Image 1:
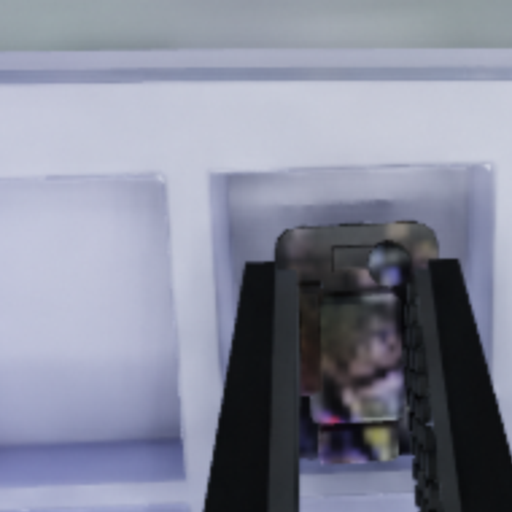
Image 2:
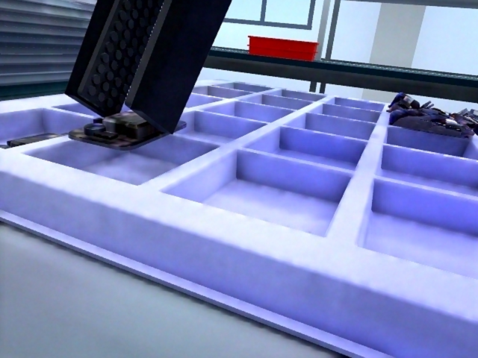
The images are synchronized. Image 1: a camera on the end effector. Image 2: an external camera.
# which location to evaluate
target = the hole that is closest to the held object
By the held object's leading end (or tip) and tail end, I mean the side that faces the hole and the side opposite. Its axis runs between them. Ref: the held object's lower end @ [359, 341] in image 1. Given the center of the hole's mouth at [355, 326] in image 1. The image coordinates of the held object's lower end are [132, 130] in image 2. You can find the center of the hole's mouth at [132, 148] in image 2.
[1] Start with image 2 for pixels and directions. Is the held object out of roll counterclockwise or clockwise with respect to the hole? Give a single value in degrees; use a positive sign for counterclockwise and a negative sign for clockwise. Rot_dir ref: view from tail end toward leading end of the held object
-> 1
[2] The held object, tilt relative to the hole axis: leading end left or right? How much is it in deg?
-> 2° right
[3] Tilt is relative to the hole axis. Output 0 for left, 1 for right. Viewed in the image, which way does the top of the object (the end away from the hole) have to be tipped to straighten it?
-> 1
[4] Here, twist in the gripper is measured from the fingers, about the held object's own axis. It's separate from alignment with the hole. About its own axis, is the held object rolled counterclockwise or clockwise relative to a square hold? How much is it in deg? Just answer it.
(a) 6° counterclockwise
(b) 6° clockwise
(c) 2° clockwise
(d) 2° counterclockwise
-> d
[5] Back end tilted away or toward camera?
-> toward
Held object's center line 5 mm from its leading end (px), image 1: [361, 351]
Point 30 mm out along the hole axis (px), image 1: [371, 399]
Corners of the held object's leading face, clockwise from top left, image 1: [272, 226], [436, 218], [440, 449], [285, 458]
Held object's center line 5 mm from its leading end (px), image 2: [132, 117]
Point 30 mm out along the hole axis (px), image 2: [132, 65]
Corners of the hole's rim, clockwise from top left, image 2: [19, 152], [129, 126], [221, 145], [137, 185]
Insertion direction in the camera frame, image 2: [-0.10, 0.93, 0.34]
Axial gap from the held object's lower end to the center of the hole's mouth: 7 mm
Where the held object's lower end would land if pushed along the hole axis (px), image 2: [132, 148]
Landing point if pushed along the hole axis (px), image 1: [356, 327]
